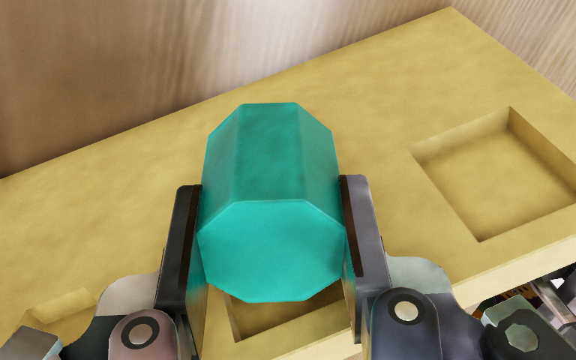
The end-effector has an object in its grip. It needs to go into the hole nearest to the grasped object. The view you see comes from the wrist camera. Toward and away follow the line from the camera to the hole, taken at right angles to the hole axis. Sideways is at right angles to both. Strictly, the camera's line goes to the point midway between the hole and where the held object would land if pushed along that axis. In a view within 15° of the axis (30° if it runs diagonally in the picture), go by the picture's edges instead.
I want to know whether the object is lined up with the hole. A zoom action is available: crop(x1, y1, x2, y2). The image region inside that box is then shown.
crop(120, 40, 440, 360)
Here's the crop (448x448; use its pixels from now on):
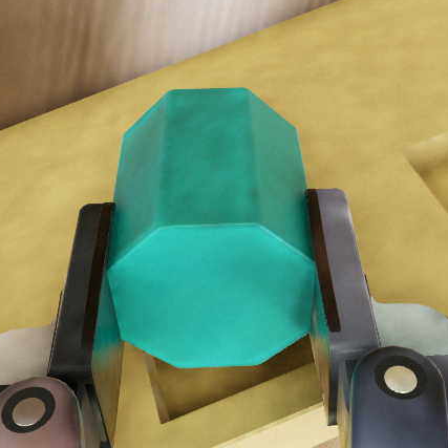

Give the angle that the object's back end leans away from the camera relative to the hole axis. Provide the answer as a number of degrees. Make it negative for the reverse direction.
3

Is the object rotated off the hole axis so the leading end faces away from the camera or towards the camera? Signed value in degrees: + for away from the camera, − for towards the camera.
-3

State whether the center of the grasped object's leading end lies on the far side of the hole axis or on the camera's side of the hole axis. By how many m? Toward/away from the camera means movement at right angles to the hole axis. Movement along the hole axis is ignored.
Far side, 0.0003 m

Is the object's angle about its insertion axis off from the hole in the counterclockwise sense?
No.

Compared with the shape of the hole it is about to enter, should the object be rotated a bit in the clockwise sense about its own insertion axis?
No

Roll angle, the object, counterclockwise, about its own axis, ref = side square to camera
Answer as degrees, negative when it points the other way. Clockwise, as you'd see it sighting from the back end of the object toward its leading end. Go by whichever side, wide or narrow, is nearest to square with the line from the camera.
-1

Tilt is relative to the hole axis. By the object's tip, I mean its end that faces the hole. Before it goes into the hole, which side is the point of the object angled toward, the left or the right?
It's angled toward the left.

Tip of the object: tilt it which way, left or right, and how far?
14° to the right

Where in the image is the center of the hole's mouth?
(223, 300)

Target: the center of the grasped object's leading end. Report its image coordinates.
(216, 287)

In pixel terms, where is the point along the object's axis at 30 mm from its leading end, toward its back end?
(211, 178)

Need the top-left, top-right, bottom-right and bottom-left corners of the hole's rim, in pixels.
(120, 261), (273, 200), (347, 348), (160, 424)

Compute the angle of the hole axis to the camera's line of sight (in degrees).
36°

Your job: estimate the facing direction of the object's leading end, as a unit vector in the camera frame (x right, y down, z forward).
[0.01, 0.76, 0.65]

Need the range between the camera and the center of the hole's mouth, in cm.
14.8 cm

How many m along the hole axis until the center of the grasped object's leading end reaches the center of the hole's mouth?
0.0049 m

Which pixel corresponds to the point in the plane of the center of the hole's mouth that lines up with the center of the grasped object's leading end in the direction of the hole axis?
(221, 299)

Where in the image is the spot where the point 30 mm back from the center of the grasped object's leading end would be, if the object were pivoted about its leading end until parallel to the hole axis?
(176, 195)

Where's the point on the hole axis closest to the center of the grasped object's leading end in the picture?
(217, 288)
